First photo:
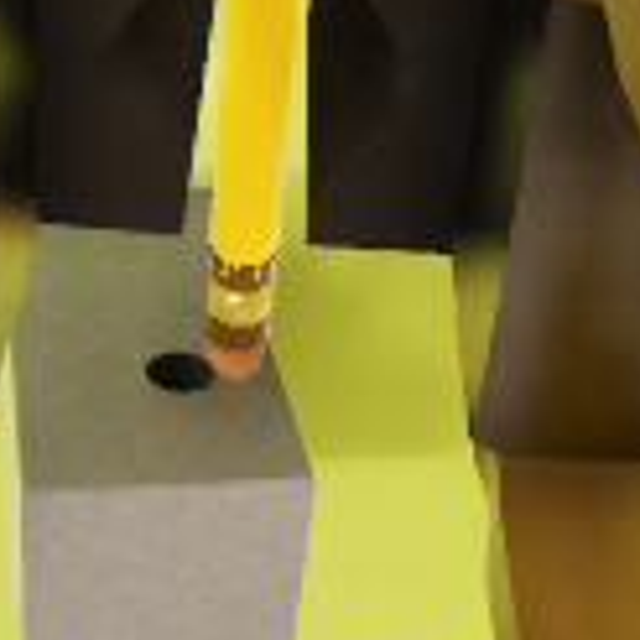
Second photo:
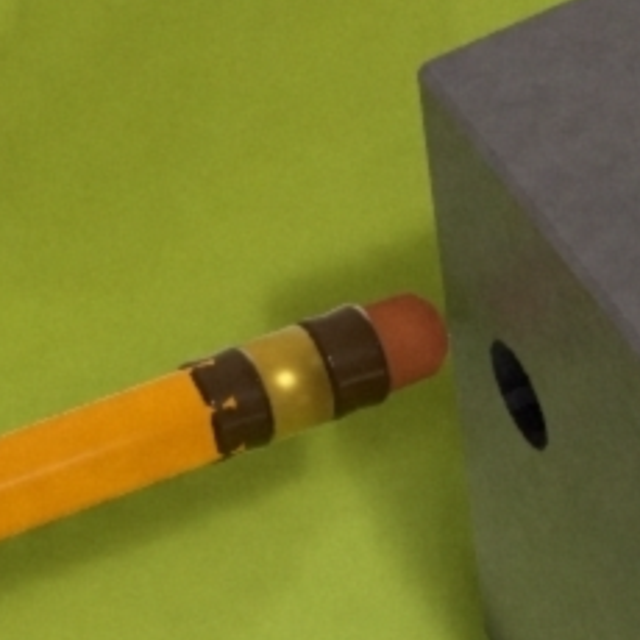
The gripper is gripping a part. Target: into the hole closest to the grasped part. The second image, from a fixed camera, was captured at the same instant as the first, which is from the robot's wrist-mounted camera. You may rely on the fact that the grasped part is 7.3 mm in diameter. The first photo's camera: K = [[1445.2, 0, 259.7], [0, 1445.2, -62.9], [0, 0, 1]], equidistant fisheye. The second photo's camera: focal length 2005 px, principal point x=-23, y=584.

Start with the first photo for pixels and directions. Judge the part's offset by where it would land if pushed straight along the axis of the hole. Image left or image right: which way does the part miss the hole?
Image right

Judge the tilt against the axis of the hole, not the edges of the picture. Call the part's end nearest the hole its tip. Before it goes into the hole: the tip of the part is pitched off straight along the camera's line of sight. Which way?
Away from the lens

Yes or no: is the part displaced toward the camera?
Yes
